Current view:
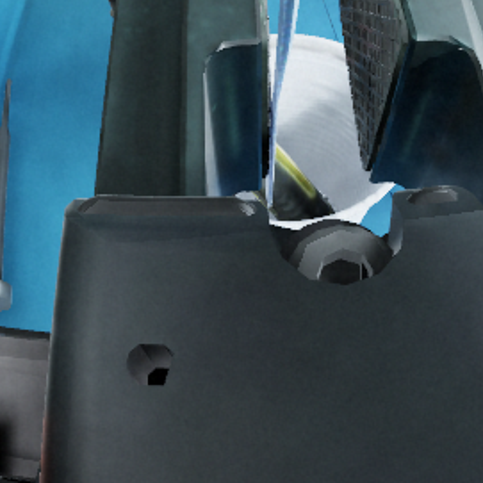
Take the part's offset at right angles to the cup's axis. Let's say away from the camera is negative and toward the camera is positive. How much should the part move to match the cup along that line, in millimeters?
-26.8 mm
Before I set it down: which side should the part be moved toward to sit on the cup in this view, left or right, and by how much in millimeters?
Right, 3.6 millimeters
